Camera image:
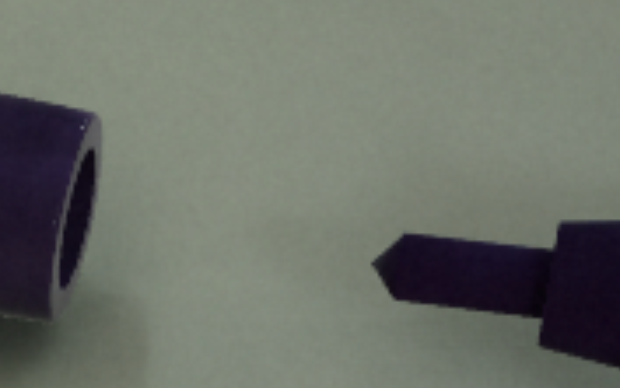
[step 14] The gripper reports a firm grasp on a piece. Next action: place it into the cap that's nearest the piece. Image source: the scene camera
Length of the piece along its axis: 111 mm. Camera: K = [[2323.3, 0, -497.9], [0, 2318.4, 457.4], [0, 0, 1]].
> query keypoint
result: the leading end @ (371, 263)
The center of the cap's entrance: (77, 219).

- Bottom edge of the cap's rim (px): (62, 290)
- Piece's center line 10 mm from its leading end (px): (518, 280)
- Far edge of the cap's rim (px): (88, 221)
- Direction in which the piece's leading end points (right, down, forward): [-0.90, -0.16, 0.40]
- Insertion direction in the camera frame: [-0.91, -0.21, 0.36]
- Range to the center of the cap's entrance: 18.7 cm
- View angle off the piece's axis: 86°
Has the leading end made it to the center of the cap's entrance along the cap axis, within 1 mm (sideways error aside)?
No
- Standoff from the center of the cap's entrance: 22 mm
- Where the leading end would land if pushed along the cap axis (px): (73, 211)
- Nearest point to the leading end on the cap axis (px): (370, 270)
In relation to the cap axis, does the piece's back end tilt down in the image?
No
